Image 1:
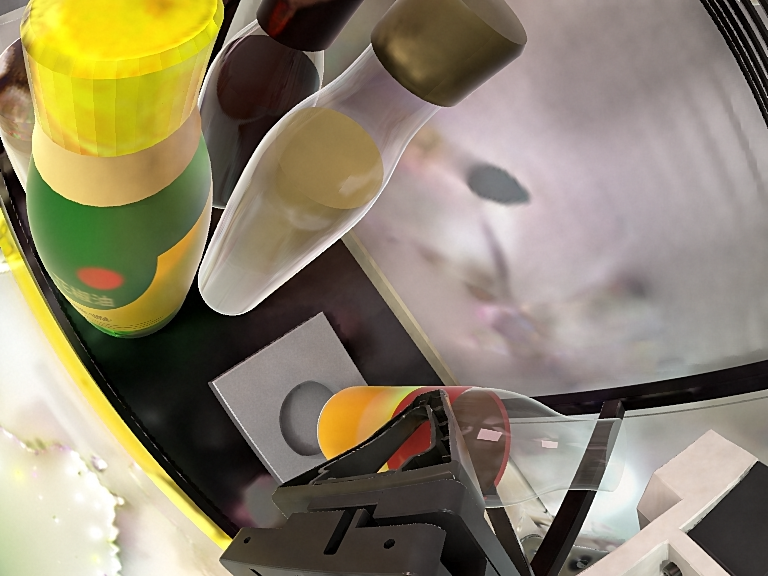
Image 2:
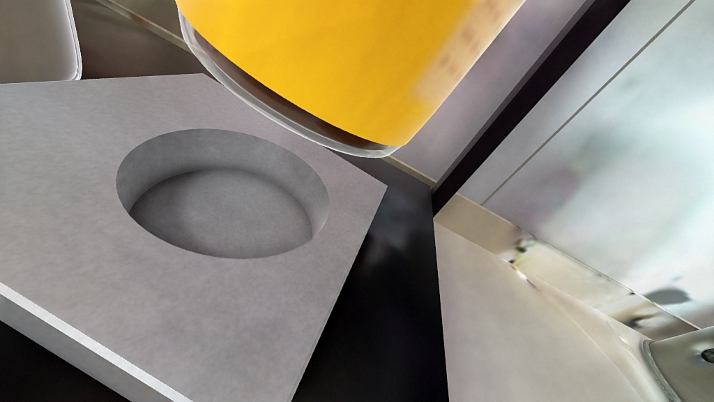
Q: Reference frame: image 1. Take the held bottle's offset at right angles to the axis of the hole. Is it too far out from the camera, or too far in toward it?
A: Too far out from the camera, 8.9 mm.
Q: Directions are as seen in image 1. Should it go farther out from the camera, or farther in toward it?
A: Farther in toward the camera, 8.9 mm.
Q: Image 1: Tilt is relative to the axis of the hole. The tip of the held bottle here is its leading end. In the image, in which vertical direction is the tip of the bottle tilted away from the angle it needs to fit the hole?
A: Up
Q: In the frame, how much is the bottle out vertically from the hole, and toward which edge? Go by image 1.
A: 3.3 mm, toward the bottom edge
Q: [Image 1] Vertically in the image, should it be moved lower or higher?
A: Higher
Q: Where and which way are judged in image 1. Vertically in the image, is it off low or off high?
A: Low
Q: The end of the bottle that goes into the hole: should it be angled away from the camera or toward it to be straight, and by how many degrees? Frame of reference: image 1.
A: Away from the camera, 7°
